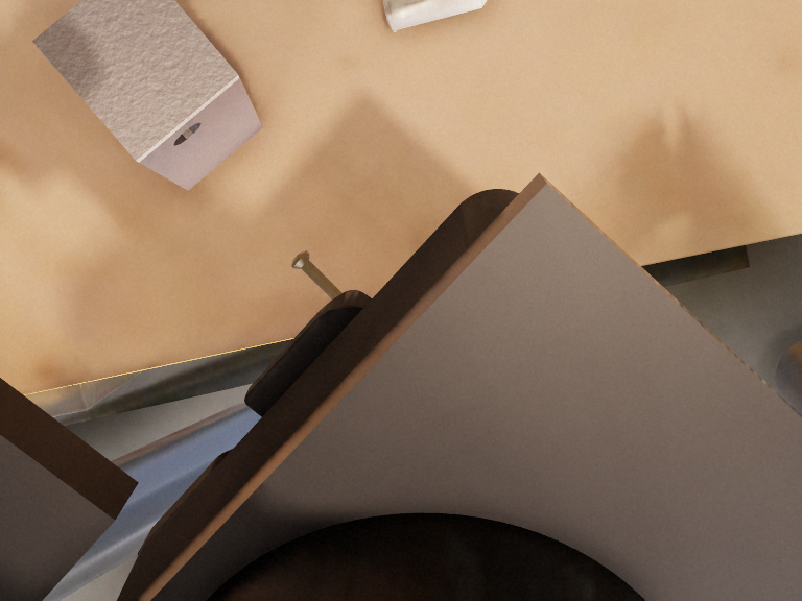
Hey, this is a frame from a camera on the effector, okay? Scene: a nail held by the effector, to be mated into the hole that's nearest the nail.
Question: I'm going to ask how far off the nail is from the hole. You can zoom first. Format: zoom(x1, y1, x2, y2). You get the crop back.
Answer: zoom(120, 20, 420, 320)
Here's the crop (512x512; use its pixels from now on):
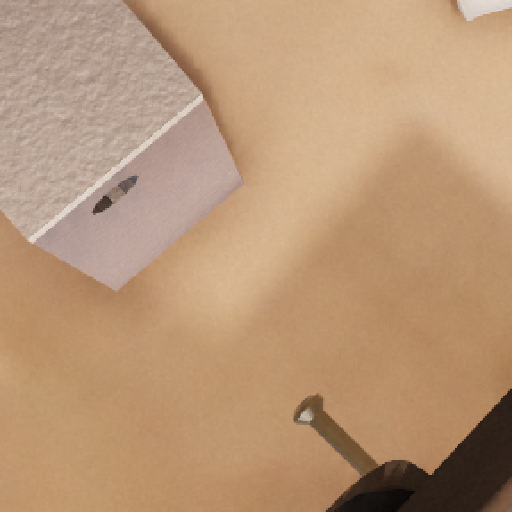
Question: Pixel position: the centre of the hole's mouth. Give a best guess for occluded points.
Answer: x=115, y=194
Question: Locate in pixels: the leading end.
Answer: x=303, y=404
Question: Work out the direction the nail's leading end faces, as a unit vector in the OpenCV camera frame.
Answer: [-0.71, -0.70, 0.10]
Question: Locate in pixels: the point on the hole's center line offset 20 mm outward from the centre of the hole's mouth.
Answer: x=224, y=321
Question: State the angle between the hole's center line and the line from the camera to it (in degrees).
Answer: 78
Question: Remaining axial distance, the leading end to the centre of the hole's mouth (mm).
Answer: 34 mm
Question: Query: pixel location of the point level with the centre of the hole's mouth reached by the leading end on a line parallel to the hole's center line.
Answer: x=121, y=194
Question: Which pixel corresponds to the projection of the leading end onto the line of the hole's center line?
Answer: x=298, y=407
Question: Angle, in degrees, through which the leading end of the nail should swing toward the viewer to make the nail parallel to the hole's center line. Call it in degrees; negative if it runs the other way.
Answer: 10
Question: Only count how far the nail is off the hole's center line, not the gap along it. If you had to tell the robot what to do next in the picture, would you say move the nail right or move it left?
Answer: I'd say move it left.
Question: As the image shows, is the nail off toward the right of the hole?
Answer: Yes
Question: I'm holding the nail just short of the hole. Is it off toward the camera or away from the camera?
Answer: It's off away from the camera.
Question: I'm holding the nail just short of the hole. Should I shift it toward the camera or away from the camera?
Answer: I should shift it toward the camera.
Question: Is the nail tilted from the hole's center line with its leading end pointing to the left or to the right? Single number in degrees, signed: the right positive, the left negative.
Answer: -4
